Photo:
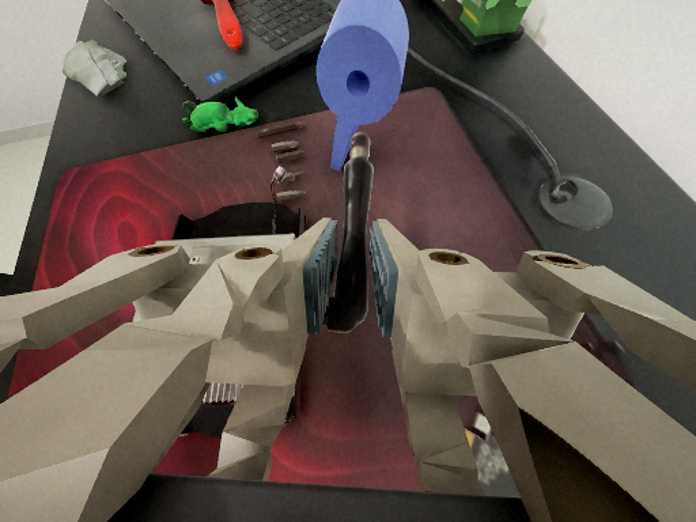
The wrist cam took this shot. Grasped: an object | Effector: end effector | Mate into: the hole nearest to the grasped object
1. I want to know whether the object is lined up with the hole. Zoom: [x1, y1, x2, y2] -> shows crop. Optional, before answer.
[280, 50, 440, 210]
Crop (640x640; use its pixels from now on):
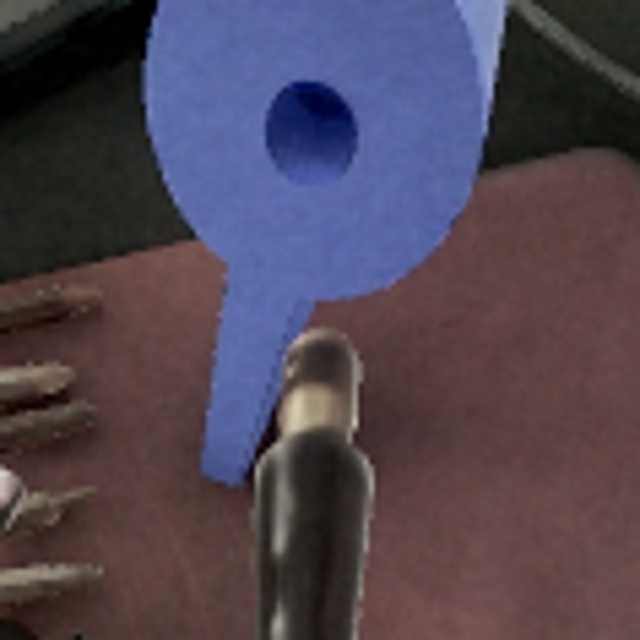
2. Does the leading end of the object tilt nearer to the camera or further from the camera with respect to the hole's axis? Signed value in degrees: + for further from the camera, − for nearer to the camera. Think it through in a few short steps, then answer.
If it were straight, the object would be seen about 41° from end-on
It's seen about 39° from end-on
Its tail end leans 41 - 39 = 2° nearer to the camera, so its leading end points further from the camera
Final answer: 2
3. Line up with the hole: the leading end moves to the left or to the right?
left
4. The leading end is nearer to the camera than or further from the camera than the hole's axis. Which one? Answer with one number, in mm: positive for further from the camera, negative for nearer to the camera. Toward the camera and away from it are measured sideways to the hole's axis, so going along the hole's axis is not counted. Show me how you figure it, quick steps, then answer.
Leading end at (321, 356), hole at (310, 137)
Gap along the axis ≈ 32.3 mm
Pushed straight in, it lands at (356, 207)
Its miss has a component of 49.9 px further from the camera
Scale that way ≈ 7.03 px/mm
Offset = 49.9 / 7.03 = 7.1 mm
Final answer: 7.1
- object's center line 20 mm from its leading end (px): (314, 461)
